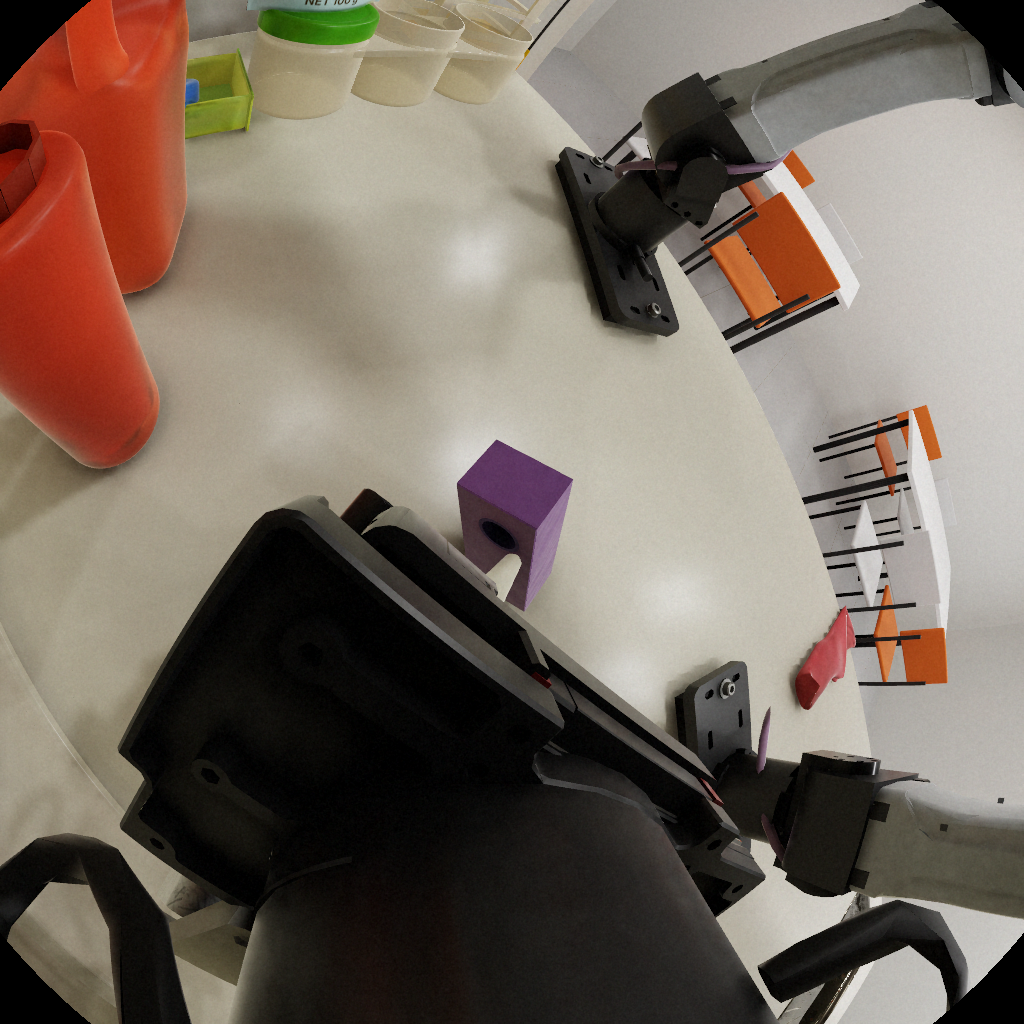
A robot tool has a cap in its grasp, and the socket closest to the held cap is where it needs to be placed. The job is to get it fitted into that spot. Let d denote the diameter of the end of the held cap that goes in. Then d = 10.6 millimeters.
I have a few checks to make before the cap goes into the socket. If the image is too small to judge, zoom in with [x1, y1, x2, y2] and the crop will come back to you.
[440, 470, 570, 600]
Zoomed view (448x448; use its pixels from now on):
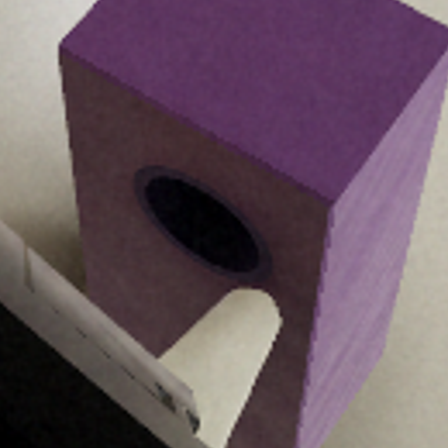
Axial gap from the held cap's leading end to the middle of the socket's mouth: 4.3 mm

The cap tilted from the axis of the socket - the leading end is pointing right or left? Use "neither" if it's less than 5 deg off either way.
neither
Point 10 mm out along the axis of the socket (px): (149, 292)

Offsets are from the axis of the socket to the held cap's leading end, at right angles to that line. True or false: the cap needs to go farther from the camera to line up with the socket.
True

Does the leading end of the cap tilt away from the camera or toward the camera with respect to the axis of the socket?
Away

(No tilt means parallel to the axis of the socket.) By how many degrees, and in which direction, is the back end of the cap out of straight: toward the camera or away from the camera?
16.2°, toward the camera
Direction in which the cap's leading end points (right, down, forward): [0.45, -0.56, 0.69]
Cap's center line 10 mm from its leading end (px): (217, 361)

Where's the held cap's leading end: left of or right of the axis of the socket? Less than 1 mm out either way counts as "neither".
Right
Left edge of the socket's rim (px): (146, 183)
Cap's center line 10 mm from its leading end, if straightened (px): (209, 371)
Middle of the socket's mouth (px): (201, 225)
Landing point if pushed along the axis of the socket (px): (283, 270)
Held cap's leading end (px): (261, 300)
